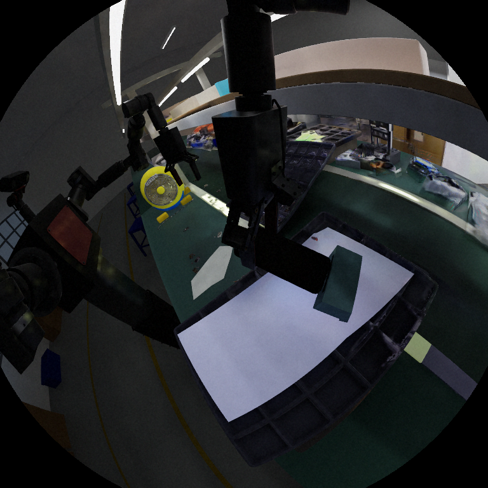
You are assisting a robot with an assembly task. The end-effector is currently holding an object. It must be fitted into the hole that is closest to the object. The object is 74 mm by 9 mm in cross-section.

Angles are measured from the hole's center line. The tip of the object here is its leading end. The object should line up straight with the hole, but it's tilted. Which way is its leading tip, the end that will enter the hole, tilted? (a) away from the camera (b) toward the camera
b
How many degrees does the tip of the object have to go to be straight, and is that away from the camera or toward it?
4°, away from the camera
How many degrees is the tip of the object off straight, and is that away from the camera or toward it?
4°, toward the camera
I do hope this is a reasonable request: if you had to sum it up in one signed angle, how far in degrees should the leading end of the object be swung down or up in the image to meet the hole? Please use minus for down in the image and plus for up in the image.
+2°
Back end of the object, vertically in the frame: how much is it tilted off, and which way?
2°, up
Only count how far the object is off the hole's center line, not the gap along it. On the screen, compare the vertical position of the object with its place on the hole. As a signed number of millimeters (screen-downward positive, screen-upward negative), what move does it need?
-7 mm
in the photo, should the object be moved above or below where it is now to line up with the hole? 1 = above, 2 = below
1
